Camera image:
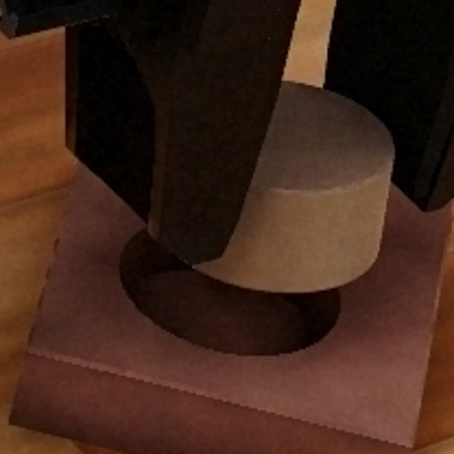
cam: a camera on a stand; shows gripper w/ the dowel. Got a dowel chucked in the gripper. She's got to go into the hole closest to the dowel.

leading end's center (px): (268, 236)
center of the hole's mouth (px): (230, 284)
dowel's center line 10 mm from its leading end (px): (278, 165)
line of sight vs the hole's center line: 54°
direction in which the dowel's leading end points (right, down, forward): [-0.14, 0.86, 0.49]
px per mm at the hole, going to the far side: 4.8
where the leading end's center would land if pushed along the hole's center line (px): (254, 289)
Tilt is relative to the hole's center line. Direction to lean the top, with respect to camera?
Toward the camera.
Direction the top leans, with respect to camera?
Away from the camera.
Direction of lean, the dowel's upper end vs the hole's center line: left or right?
left
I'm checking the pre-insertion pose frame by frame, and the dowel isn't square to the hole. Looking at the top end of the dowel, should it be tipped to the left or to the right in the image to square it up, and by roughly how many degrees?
To the right, about 5°
